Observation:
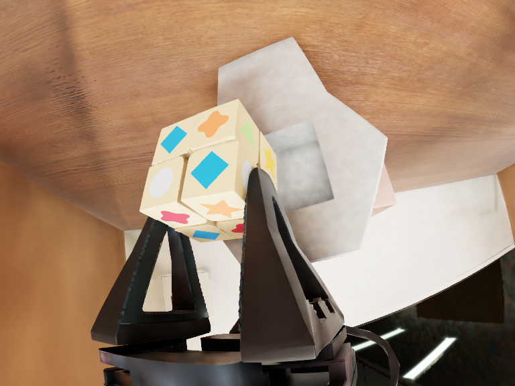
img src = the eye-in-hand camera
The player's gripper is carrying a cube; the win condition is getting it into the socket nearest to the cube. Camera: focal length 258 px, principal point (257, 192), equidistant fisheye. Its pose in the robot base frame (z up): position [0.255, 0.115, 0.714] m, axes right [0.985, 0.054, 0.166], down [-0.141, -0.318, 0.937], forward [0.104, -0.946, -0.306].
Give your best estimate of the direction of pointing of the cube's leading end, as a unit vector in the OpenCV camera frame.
[0.41, 0.43, 0.81]
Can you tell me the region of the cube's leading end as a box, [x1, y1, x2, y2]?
[200, 155, 279, 243]
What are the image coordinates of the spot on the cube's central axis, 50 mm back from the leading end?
(186, 152)
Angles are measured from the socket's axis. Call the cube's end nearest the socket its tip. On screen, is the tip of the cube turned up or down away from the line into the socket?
down
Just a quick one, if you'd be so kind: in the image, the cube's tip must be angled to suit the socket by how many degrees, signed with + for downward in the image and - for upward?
-13°
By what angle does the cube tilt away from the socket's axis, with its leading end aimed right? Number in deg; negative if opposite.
1
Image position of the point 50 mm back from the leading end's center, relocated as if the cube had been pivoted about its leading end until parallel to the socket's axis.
(185, 175)
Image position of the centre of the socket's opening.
(281, 169)
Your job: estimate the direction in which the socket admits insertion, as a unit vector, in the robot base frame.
[0.45, -0.89, 0.00]
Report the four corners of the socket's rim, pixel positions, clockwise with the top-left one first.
(237, 145), (311, 119), (334, 199), (249, 221)
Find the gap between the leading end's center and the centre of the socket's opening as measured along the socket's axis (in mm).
8.3 mm
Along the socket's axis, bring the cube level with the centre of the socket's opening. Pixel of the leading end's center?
(244, 201)
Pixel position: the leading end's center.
(238, 199)
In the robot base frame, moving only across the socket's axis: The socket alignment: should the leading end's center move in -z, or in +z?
-z
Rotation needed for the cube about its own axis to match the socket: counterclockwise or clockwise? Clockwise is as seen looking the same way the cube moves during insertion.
counterclockwise
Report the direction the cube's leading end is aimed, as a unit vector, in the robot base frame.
[0.42, -0.88, 0.22]
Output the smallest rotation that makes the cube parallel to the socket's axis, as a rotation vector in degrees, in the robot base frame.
[11, 6, 1]
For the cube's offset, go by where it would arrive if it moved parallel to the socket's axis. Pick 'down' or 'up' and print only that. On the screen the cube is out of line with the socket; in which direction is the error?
down
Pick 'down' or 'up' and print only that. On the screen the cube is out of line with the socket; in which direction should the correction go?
up
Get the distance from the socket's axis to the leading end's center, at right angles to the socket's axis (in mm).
30.1 mm
